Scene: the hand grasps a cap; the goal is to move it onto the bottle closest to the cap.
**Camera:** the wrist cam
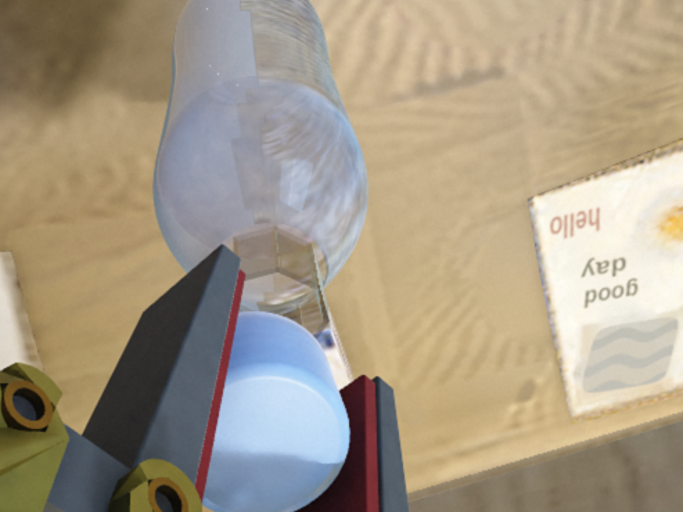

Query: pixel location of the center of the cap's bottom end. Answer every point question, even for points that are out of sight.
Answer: (248, 385)
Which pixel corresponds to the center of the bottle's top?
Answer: (271, 317)
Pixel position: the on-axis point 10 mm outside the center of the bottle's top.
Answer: (273, 343)
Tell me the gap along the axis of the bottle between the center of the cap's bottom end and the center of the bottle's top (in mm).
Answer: 30 mm
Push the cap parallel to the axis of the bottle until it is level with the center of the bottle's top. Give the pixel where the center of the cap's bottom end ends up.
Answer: (245, 299)
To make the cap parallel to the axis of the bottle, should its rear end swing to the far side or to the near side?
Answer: far side
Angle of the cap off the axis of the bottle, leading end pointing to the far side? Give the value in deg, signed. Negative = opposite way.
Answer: 10
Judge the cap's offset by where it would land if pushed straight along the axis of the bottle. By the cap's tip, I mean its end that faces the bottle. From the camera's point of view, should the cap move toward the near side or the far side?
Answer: Toward the far side.
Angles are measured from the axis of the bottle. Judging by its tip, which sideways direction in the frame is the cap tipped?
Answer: Left
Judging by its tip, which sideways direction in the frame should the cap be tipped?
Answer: Right
